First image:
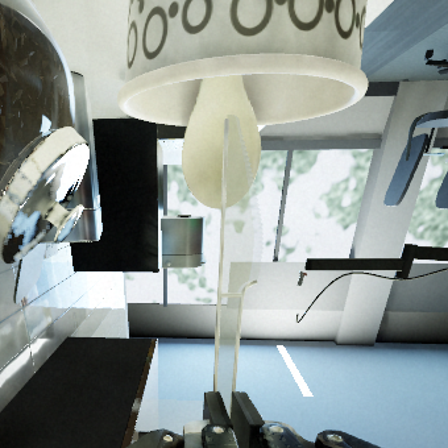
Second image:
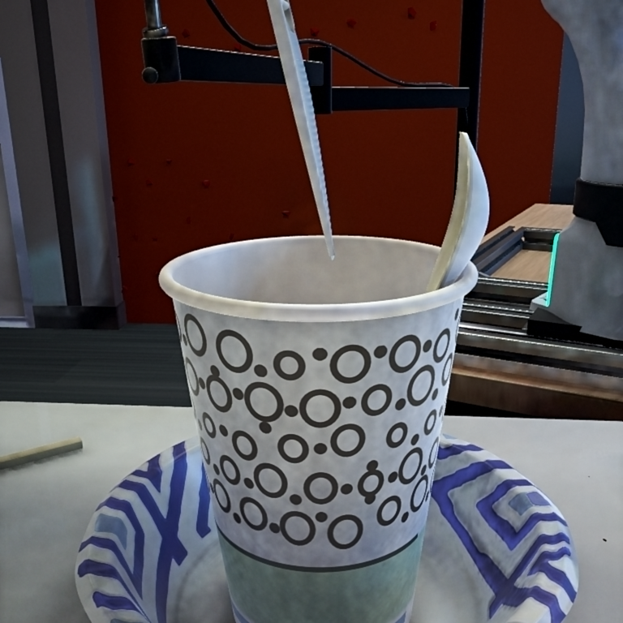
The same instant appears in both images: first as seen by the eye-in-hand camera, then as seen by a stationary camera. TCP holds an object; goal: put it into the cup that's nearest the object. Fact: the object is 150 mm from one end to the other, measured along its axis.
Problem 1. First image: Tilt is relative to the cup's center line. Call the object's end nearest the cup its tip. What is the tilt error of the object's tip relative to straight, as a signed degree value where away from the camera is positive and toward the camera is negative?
+12°
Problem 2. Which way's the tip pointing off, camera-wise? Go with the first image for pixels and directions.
Away from the camera.
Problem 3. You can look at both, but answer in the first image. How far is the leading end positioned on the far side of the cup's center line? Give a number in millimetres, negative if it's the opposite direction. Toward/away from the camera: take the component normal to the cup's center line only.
4.8
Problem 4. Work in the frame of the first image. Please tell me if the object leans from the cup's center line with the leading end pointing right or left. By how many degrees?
left, 1°
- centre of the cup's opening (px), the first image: [234, 107]
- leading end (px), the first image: [233, 114]
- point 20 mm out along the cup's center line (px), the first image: [229, 168]
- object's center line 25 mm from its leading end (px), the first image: [229, 185]
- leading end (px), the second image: [333, 258]
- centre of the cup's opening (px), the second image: [316, 264]
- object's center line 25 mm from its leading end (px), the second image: [313, 171]
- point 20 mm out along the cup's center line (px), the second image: [315, 193]
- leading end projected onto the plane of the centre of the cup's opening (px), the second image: [333, 263]
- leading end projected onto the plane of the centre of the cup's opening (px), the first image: [233, 109]
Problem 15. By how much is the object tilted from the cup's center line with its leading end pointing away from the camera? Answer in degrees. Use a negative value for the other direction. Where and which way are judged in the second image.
-1
